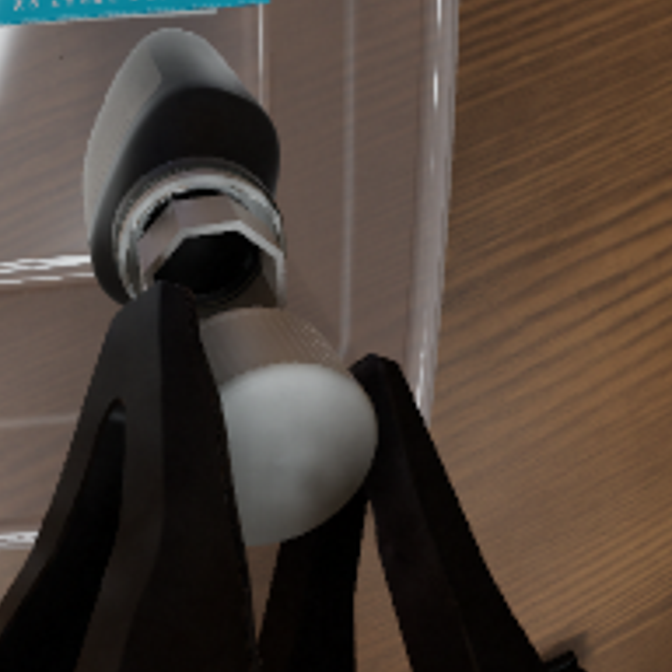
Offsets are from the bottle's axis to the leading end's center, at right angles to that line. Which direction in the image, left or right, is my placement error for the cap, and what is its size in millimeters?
Left, 2.4 mm

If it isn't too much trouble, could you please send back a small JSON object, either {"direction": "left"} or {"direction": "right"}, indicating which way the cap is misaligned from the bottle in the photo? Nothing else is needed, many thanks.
{"direction": "left"}

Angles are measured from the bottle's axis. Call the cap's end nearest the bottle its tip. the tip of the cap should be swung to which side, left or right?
right

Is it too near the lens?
No

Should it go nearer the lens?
Yes
